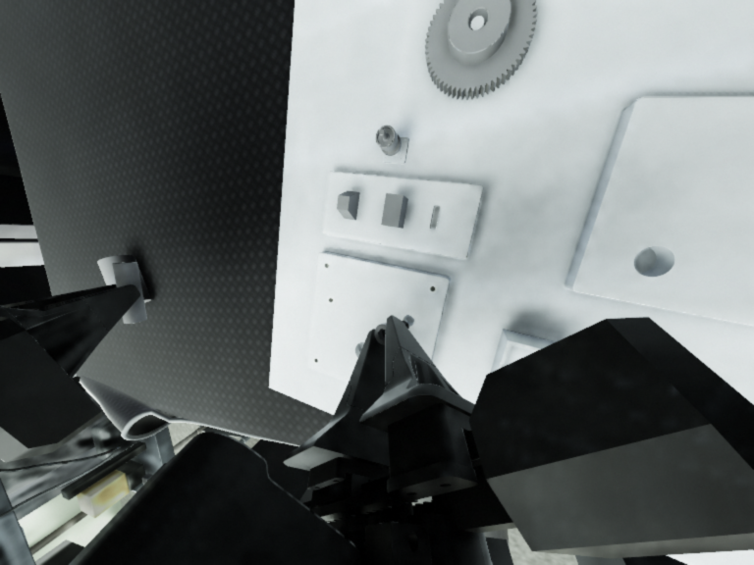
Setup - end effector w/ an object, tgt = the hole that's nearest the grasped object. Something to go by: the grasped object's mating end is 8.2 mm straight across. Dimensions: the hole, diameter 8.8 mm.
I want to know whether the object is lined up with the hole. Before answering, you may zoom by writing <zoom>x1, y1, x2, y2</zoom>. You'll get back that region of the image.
<zoom>350, 270, 450, 370</zoom>
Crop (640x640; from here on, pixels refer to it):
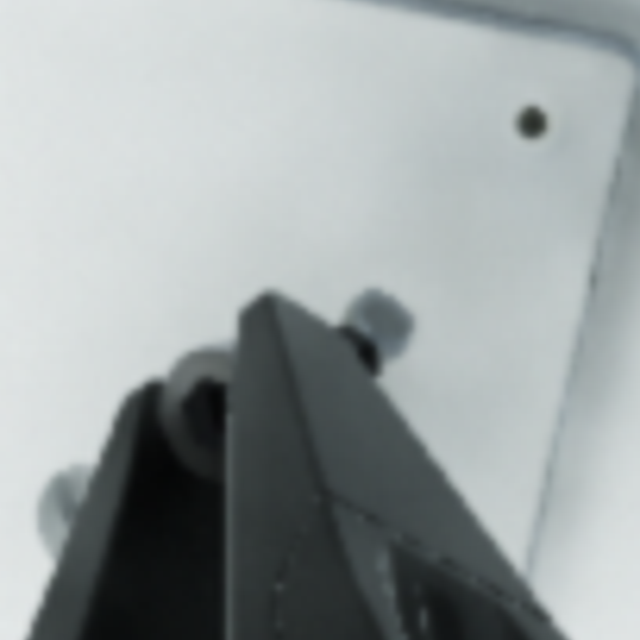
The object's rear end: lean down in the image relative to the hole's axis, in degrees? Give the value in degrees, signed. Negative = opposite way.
-6
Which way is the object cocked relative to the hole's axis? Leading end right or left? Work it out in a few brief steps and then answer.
Leading end at (347, 361)
20 mm back along its center line: (256, 398)
If it were straight, that would be at (302, 427)
The difference has a component of 48.2 px left
At about 9.88 px/mm, that's 48.2 / 9.88 = 4.9 mm
Its rear end leans asin(4.9 / 20) = 14° that way, so its leading end points right
So: Right
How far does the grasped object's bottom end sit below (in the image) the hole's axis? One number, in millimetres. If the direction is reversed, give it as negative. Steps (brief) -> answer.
Leading end at (347, 361), hole at (377, 326)
Gap along the axis ≈ 20.6 mm
Pushed straight in, it lands at (385, 307)
Its miss has a component of 20.2 px up in the image
Scale that way ≈ 7.85 px/mm
Offset = 20.2 / 7.85 = 2.6 mm
So: -2.6
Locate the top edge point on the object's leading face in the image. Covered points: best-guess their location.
(350, 324)
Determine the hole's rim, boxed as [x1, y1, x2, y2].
[342, 291, 413, 361]
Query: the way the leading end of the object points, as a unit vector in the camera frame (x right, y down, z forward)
[0.55, -0.03, 0.84]
